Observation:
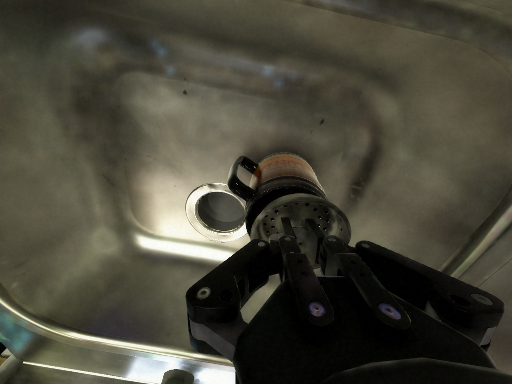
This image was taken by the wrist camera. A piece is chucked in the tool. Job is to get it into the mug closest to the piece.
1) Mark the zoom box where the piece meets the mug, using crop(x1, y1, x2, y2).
crop(230, 110, 420, 300)
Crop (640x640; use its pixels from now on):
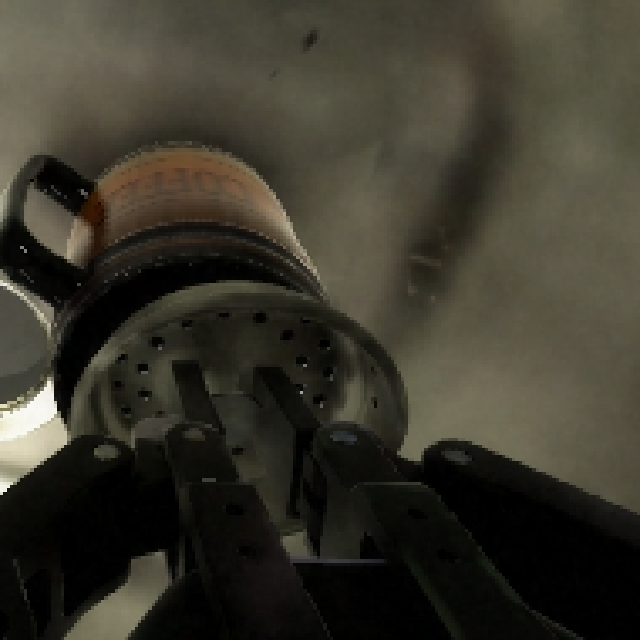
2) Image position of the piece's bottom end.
(220, 377)
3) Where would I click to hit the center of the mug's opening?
(195, 389)
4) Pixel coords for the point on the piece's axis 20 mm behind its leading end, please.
(231, 429)
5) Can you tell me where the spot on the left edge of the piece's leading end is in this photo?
(109, 392)
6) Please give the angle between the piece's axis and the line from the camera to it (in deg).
41°
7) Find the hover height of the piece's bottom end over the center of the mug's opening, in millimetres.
4.5 mm
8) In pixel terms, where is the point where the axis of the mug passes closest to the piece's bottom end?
(197, 399)
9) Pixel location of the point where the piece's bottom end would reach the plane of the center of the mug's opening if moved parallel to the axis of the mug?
(218, 367)
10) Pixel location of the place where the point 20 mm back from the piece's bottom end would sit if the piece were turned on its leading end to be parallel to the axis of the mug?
(230, 425)
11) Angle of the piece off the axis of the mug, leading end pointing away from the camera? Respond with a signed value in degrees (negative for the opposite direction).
-4
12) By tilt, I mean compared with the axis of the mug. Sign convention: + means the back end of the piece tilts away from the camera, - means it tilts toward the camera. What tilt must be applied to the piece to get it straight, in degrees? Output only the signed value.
-4
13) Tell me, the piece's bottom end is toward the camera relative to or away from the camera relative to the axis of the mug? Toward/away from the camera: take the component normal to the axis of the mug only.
Toward
